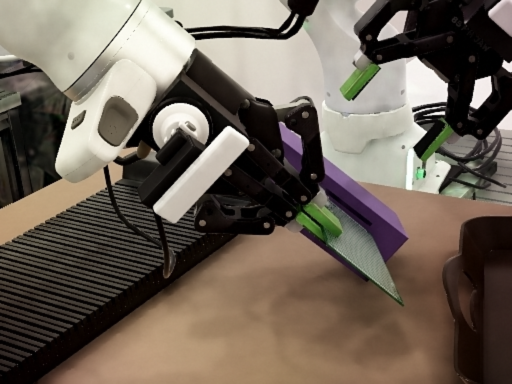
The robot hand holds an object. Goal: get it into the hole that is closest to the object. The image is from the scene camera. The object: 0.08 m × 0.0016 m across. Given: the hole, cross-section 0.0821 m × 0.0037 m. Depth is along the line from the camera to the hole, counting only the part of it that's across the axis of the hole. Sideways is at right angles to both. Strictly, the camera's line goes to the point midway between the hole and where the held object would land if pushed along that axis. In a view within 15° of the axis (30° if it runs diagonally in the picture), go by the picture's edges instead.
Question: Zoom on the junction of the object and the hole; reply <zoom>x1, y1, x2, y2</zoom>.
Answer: <zoom>240, 150, 430, 340</zoom>
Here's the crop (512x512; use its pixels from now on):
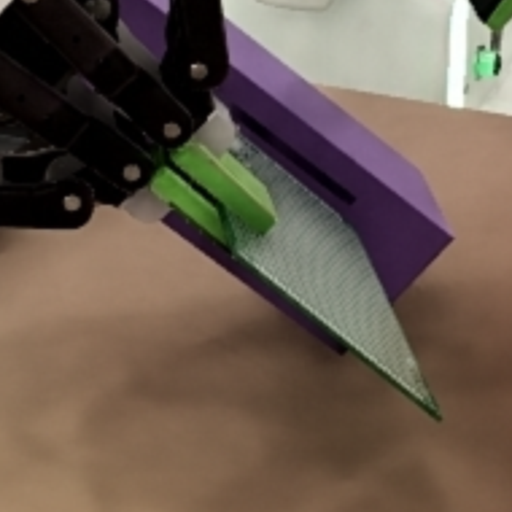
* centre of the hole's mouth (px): (261, 131)
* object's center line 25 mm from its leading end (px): (278, 189)
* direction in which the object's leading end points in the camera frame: [-0.09, -0.40, 0.91]
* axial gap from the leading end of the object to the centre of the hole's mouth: 2.5 cm
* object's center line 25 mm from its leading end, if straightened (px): (276, 188)
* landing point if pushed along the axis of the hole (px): (252, 124)
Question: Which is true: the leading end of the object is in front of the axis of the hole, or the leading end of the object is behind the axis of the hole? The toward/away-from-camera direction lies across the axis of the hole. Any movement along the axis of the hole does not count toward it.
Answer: in front
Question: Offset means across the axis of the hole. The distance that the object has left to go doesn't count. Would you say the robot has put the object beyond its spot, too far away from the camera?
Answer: No
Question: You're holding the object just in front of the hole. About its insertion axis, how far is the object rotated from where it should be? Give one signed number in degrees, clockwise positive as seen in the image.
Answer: +2°
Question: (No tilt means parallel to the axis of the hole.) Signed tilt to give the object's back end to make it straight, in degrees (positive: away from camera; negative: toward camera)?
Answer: -2°
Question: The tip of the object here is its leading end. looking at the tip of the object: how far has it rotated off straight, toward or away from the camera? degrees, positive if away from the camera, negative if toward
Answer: -2°
